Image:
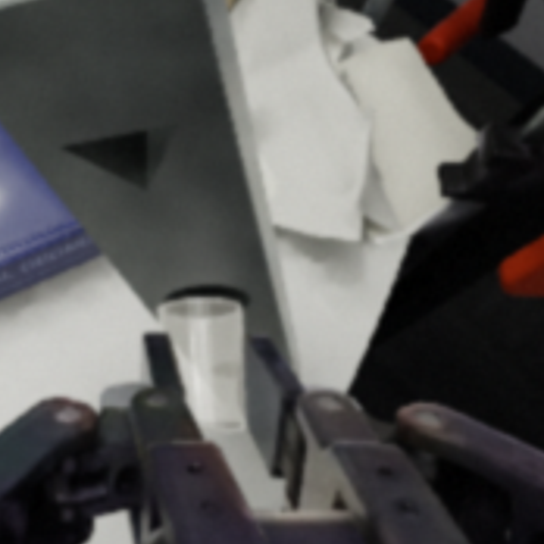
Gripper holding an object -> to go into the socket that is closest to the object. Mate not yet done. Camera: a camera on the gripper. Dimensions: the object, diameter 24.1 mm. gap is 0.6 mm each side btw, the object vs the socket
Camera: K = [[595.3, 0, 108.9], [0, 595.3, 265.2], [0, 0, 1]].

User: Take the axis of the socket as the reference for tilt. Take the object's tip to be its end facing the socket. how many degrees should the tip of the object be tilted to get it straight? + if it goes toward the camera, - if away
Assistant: -6°

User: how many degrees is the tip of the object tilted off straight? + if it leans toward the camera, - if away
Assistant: +6°

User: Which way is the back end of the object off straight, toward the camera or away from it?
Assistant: Away from the camera, by 6°.

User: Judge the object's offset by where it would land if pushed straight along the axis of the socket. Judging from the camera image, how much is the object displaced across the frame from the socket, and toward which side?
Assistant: 2.1 mm toward the left

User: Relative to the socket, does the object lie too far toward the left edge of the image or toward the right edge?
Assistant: It lies too far toward the left edge.
